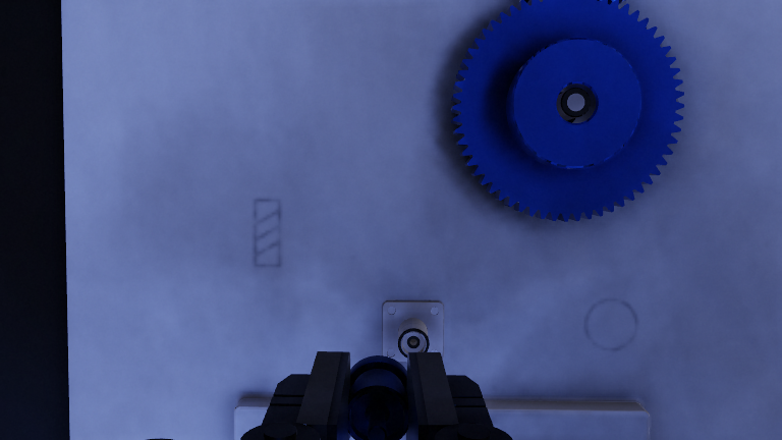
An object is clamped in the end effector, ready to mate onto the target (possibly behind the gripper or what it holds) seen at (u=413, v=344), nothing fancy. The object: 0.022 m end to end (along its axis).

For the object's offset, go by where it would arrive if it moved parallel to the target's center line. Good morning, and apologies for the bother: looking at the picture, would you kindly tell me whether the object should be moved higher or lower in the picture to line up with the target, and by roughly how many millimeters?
Higher, by 1.6 mm

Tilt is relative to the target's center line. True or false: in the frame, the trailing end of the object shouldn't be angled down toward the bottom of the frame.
True

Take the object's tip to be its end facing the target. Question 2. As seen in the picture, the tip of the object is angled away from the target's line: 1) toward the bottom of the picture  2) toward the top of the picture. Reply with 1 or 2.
2

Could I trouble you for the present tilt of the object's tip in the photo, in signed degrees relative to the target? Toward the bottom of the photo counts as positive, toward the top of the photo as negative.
-8°

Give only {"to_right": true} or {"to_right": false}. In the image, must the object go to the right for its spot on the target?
{"to_right": true}

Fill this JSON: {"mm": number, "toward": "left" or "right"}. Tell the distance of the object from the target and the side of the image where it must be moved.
{"mm": 8.3, "toward": "right"}
